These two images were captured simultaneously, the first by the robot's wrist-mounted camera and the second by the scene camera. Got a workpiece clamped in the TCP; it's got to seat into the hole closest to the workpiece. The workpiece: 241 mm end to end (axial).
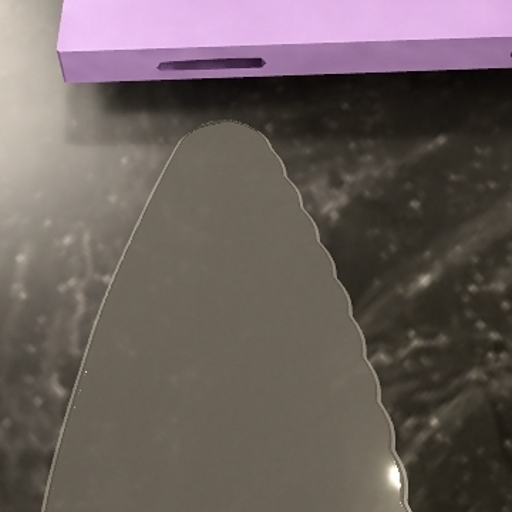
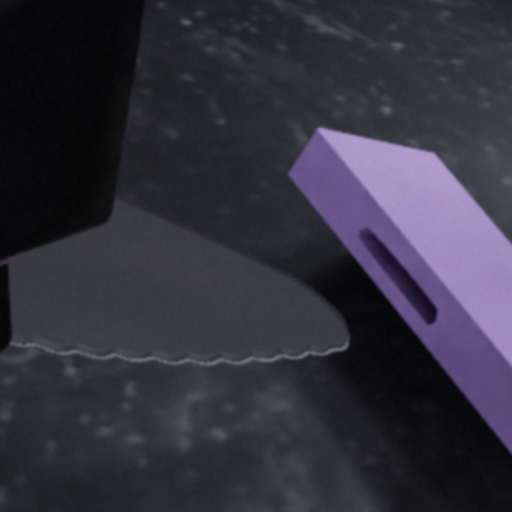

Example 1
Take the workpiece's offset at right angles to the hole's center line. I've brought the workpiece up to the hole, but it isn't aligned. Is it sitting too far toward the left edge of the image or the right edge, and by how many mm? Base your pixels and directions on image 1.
The right edge, 2.3 mm
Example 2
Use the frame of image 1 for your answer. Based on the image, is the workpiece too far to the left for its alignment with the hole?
No
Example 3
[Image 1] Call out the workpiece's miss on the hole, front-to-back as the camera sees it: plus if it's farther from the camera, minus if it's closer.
+8.5 mm
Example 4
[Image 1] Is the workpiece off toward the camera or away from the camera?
away from the camera
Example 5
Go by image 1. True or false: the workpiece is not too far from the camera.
False
